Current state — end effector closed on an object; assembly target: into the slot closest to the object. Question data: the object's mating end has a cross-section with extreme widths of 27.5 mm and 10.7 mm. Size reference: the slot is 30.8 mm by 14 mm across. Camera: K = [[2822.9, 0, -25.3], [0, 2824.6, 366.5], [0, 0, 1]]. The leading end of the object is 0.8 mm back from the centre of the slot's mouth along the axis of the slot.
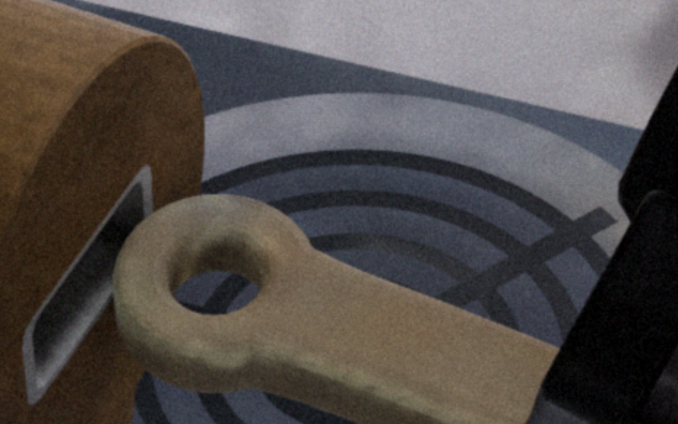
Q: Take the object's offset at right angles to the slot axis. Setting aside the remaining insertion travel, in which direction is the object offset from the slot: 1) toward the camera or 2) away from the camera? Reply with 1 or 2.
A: 2
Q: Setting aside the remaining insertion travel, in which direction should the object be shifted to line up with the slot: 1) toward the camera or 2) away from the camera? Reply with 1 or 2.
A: 1
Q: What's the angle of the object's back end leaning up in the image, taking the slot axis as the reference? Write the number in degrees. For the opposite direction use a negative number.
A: -3
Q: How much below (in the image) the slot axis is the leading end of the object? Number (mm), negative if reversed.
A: -5.2
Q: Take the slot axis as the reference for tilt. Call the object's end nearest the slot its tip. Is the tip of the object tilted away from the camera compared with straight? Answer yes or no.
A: no
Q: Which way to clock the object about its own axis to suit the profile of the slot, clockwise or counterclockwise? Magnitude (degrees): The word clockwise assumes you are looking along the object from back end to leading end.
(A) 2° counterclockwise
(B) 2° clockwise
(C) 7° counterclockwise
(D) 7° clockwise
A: D
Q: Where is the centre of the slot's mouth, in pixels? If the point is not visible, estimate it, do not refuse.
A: [90, 284]
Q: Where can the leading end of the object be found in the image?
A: [125, 256]
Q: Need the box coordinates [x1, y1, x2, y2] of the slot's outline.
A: [33, 184, 144, 384]
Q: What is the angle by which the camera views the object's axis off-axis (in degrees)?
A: 72°
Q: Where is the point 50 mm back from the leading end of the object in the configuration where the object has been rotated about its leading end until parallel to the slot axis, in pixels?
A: [466, 376]
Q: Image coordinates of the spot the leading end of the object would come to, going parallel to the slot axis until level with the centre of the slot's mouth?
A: [120, 254]
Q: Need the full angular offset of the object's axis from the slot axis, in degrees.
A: 4°
